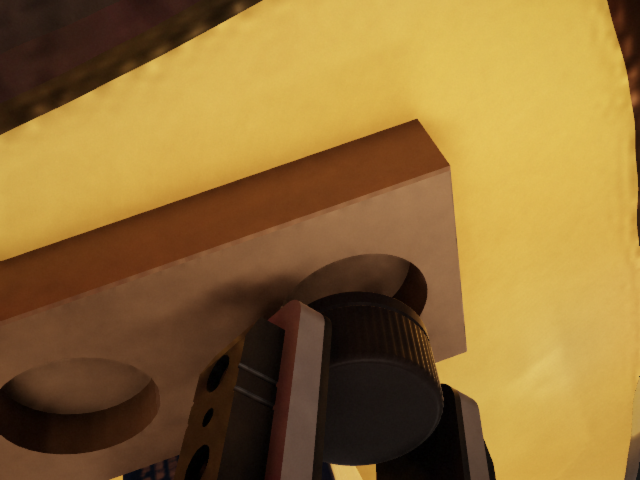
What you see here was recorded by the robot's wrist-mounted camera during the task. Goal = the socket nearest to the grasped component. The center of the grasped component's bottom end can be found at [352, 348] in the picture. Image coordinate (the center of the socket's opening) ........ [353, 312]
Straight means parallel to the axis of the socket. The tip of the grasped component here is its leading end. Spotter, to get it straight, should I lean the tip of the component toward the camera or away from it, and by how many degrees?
Toward the camera, 10°

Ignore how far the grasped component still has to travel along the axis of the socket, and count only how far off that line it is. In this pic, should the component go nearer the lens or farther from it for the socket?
Nearer

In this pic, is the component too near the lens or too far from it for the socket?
Too far

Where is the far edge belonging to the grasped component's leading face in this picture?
[369, 397]

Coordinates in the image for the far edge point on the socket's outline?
[369, 354]

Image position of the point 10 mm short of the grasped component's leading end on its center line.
[357, 386]

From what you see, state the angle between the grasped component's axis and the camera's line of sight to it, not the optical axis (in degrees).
45

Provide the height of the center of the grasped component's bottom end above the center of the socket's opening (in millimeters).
8

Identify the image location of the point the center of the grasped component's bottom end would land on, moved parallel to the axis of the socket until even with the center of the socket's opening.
[342, 320]
